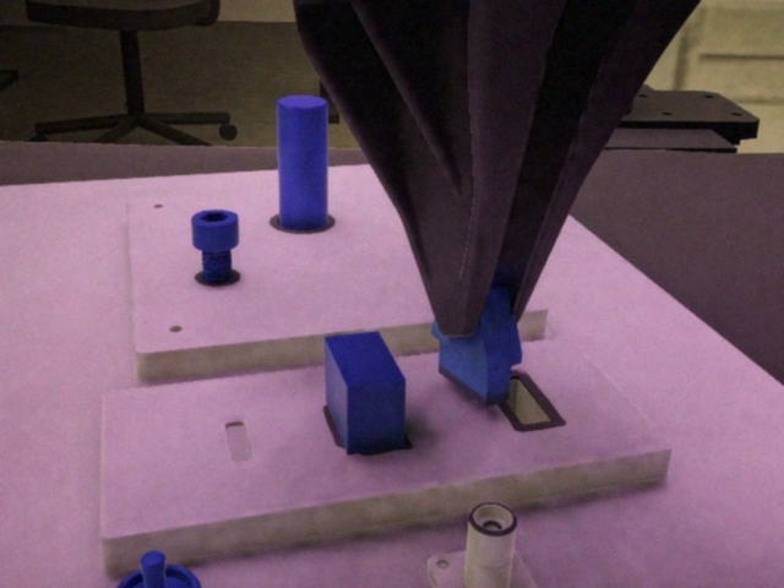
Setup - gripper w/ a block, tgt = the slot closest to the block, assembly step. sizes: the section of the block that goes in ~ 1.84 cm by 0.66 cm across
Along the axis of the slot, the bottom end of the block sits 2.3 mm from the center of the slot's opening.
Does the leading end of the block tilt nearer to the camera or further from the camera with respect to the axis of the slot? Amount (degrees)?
Nearer, 2 degrees
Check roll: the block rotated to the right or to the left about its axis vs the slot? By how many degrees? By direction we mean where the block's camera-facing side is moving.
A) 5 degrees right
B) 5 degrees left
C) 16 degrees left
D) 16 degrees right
D
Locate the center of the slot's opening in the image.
[520, 399]
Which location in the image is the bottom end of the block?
[472, 385]
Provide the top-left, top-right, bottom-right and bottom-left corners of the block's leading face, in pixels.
[438, 371], [460, 365], [509, 400], [485, 407]
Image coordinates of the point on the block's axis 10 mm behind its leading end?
[475, 346]
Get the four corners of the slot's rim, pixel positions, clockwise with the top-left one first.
[489, 379], [518, 375], [554, 420], [522, 425]
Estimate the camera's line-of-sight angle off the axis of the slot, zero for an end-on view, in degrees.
58 degrees
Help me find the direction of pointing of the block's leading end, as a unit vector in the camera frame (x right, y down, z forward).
[-0.02, 0.91, 0.41]
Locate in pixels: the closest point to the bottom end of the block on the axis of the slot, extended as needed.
[521, 390]
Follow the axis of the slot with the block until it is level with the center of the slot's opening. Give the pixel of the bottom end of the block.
[471, 394]
